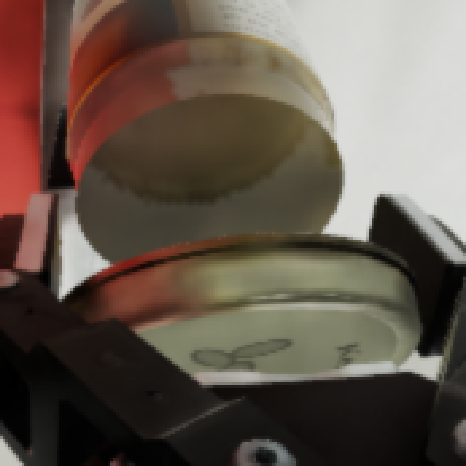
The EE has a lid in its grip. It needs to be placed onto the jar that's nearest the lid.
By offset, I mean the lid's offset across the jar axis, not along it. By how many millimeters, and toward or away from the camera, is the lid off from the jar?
4 mm toward the camera.

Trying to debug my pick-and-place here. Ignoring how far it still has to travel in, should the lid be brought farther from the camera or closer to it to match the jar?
Farther

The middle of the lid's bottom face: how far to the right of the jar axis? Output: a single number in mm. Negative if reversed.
1

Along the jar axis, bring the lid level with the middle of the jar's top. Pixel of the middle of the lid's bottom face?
(213, 191)

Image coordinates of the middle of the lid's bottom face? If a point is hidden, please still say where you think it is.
(235, 324)

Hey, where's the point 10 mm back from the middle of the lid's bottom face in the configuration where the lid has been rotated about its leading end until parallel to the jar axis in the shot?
(241, 365)

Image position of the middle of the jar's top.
(212, 203)

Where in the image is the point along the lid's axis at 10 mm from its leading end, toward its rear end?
(239, 369)

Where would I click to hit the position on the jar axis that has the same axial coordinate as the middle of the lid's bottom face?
(233, 335)

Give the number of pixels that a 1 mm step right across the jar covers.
4.1

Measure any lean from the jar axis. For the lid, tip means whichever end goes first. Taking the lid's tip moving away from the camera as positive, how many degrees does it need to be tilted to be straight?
11°
